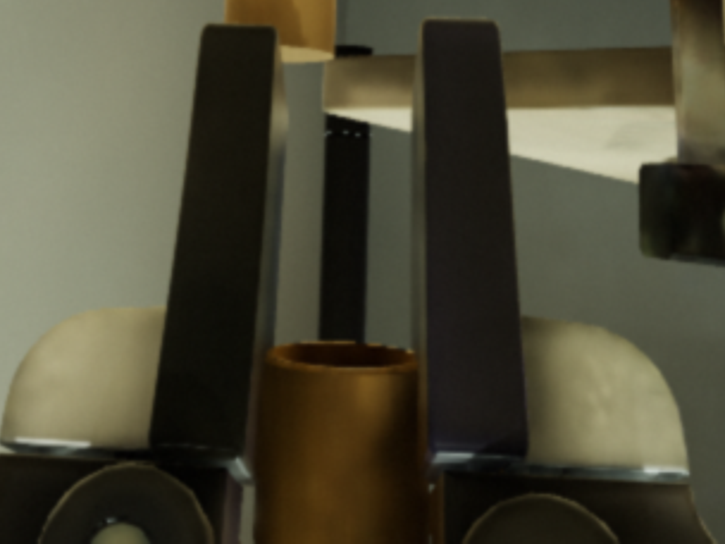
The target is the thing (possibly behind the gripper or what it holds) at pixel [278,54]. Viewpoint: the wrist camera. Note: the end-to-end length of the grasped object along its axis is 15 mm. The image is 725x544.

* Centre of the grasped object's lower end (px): [344, 354]
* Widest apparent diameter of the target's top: 112 px
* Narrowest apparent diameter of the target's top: 16 px
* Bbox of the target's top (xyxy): [222, 45, 334, 62]
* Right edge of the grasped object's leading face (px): [428, 357]
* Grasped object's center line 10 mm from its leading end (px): [341, 475]
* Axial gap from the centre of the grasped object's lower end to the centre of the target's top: 27.8 mm
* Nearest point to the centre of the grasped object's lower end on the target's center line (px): [264, 341]
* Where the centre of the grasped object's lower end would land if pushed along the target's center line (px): [353, 50]
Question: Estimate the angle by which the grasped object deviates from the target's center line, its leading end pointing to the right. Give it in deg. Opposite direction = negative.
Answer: -1
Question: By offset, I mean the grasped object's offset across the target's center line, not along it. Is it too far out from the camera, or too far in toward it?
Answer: Too far in toward the camera, 5.2 mm.
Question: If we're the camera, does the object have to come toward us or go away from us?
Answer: away from us
